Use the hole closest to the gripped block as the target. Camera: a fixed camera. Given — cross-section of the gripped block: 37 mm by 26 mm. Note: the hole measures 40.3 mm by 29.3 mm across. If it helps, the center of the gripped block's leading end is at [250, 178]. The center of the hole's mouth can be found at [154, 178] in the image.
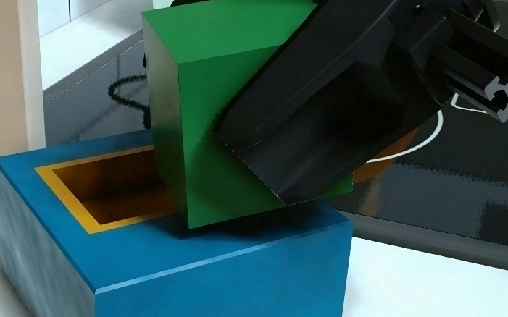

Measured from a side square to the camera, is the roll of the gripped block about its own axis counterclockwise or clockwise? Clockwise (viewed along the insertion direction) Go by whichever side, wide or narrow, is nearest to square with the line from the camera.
counterclockwise
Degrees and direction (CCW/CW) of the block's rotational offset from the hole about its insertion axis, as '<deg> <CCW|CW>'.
11 CW
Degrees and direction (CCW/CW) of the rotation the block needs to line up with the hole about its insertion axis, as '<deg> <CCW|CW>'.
11 CCW
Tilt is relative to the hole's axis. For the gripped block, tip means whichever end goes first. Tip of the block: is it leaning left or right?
Right.
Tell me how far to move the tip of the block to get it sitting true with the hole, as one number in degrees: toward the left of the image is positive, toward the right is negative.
4°
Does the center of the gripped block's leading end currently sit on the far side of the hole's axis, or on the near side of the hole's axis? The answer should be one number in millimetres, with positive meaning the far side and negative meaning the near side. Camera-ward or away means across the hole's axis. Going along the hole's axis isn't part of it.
-12
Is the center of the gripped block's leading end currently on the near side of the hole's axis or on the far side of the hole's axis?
near side
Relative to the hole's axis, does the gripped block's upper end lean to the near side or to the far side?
near side
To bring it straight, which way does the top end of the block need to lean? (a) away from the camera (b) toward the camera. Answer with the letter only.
a
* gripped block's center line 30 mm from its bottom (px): [248, 55]
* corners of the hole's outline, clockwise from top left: [51, 169], [199, 140], [259, 187], [99, 225]
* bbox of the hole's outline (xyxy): [51, 140, 259, 225]
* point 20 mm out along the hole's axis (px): [155, 100]
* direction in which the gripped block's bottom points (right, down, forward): [0.04, 0.83, 0.56]
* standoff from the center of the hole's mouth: 7 mm
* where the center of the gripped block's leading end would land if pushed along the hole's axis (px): [249, 205]
